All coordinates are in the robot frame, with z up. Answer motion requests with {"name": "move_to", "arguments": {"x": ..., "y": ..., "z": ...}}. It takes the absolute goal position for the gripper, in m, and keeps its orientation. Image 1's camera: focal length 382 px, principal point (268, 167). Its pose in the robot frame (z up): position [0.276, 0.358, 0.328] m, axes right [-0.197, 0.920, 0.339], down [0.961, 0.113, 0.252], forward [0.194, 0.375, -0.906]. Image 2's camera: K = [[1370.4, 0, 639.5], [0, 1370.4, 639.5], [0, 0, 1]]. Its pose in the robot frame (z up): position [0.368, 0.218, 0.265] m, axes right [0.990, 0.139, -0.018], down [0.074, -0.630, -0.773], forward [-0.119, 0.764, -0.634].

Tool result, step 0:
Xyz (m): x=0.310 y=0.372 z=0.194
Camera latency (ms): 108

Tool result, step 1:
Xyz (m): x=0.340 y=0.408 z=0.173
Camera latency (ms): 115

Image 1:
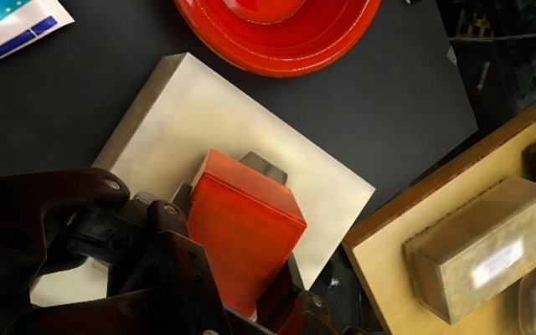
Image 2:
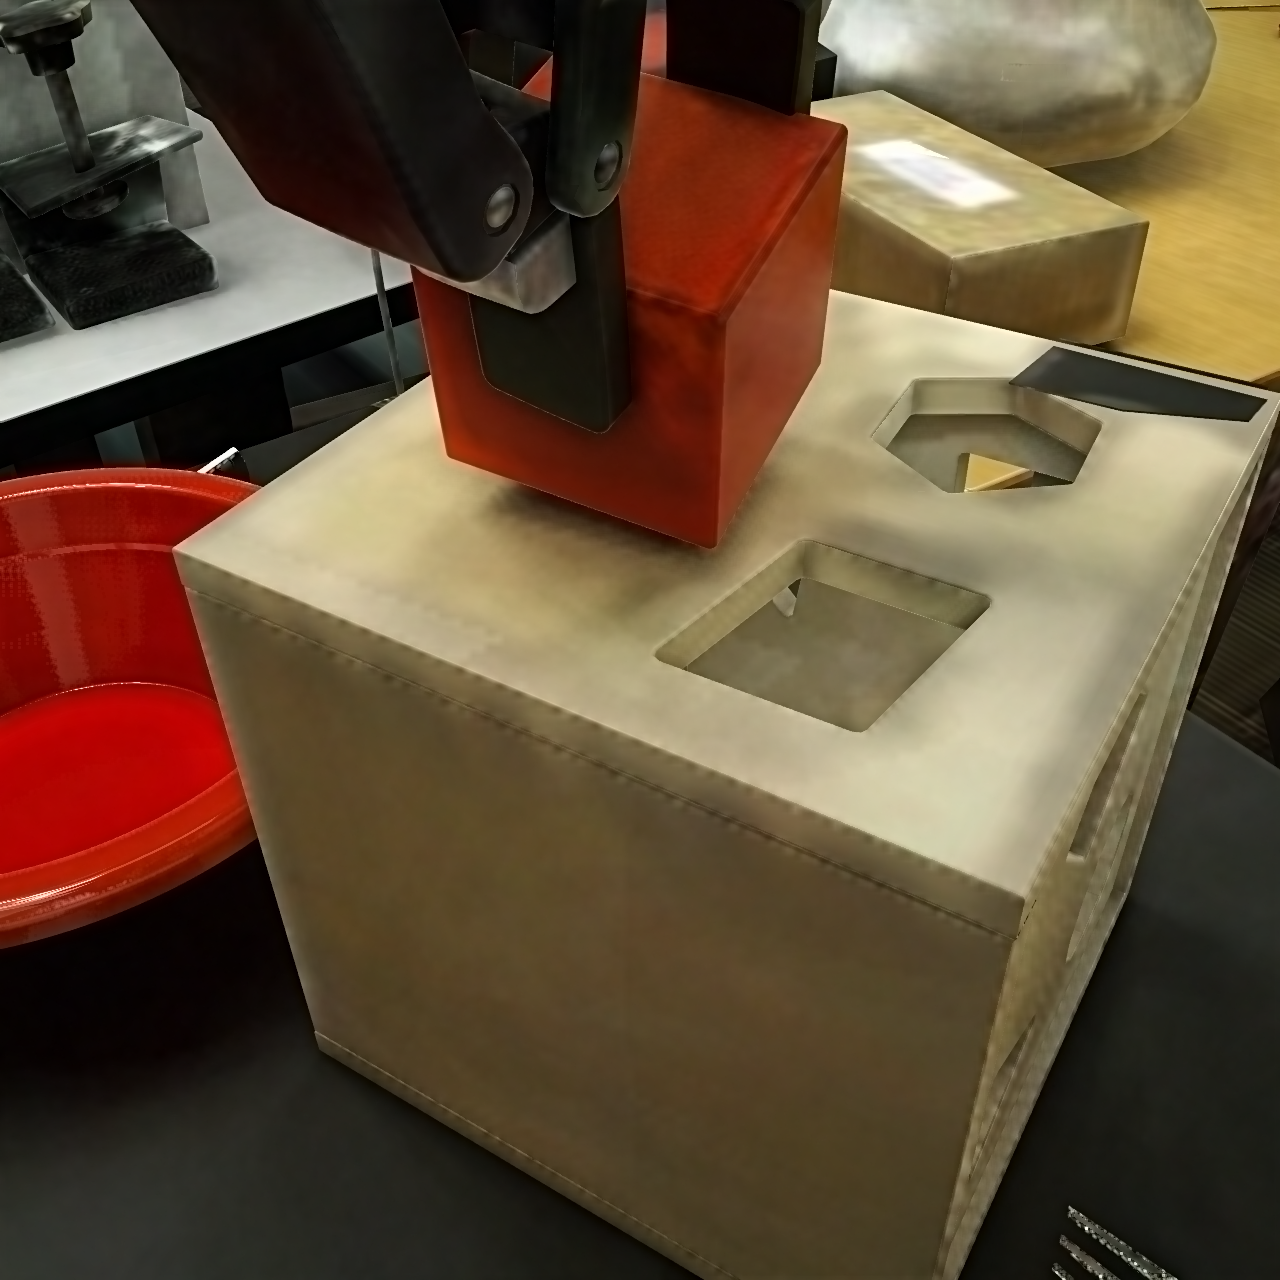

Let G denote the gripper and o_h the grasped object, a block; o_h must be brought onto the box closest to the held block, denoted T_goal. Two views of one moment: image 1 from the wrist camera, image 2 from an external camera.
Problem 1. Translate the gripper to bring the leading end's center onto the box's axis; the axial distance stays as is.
{"name": "move_to", "arguments": {"x": 0.361, "y": 0.412, "z": 0.173}}
